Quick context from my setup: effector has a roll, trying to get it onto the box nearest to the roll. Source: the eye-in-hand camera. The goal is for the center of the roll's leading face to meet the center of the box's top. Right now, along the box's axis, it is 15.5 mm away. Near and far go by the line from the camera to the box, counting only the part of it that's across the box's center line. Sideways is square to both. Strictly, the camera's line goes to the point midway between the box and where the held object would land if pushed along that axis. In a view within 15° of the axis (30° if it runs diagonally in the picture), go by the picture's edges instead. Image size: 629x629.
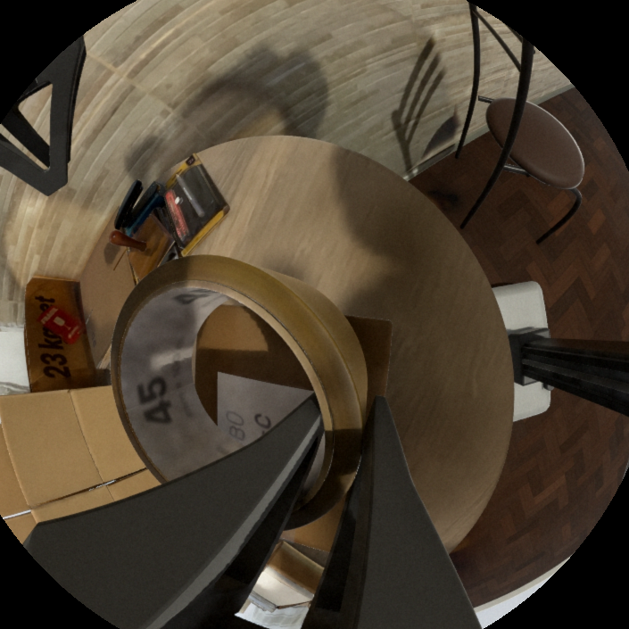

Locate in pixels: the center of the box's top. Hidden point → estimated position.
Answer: x=266, y=447

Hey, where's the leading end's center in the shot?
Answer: x=258, y=379

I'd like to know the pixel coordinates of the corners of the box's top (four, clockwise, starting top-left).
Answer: x=199, y=305, x=391, y=322, x=340, y=557, x=199, y=502

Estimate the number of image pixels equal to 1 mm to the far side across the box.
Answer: 1.4

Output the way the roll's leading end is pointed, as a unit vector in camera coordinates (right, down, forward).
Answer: [0.27, -0.06, 0.96]

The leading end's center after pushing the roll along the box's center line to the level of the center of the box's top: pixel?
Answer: x=274, y=374

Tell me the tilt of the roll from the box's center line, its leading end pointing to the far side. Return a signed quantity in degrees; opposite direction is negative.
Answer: 1

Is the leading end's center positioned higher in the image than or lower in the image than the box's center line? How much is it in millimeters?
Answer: 30.4 mm higher

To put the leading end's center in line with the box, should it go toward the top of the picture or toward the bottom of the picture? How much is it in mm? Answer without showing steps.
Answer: 30.4 mm down

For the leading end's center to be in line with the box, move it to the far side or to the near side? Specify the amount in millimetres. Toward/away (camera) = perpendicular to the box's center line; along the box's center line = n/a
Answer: 29.5 mm to the far side
